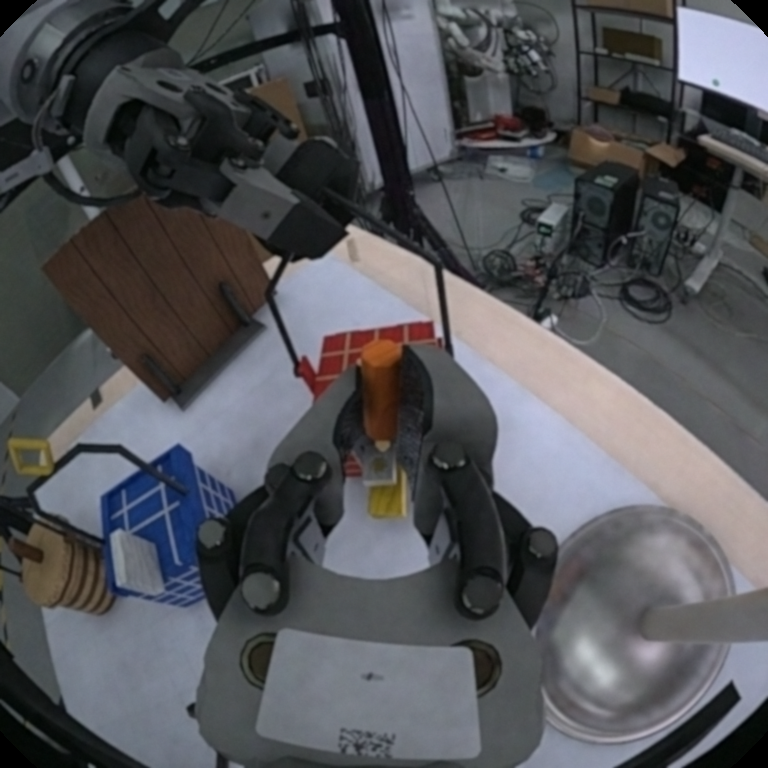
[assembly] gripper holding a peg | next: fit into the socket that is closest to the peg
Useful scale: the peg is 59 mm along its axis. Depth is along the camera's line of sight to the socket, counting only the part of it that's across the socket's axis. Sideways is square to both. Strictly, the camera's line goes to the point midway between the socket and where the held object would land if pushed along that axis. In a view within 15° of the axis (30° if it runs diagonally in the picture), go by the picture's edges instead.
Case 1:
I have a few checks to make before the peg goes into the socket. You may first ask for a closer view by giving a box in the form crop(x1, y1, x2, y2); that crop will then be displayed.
crop(330, 400, 440, 510)
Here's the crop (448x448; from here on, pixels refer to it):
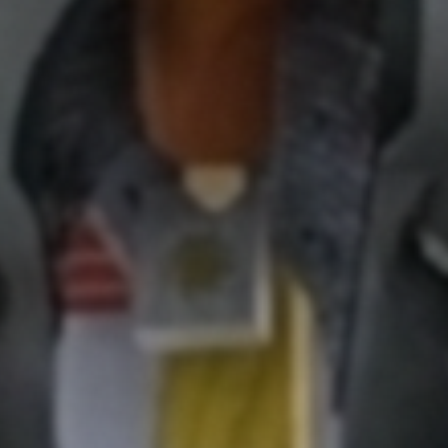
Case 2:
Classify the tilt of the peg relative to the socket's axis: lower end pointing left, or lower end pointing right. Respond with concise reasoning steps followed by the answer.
Lower end at [214, 196]
30 mm back along its center line: [212, 28]
If it were straight, that would be at [145, 54]
The difference has a component of 71.4 px right
At about 10.73 px/mm, that's 71.4 / 10.73 = 6.7 mm
Its tail end leans asin(6.7 / 30) = 13° that way, so its lower end points left
Answer: left
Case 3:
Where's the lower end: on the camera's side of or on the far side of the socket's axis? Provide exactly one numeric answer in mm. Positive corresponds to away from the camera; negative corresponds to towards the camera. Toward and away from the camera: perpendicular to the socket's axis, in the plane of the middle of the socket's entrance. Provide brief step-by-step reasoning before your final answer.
Lower end at [214, 196], socket at [195, 261]
Gap along the axis ≈ 22.6 mm
Pushed straight in, it lands at [254, 275]
Its miss has a component of 39.8 px towards the camera
Scale that way ≈ 7.17 px/mm
Offset = 39.8 / 7.17 = 5.6 mm
Answer: -5.6
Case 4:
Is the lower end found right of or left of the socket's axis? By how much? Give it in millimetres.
right, 5.6 mm
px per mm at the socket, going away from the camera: 7.1
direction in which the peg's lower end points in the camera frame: [0.00, 0.66, 0.75]
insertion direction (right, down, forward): [0.21, 0.59, 0.78]
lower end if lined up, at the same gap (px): [149, 181]
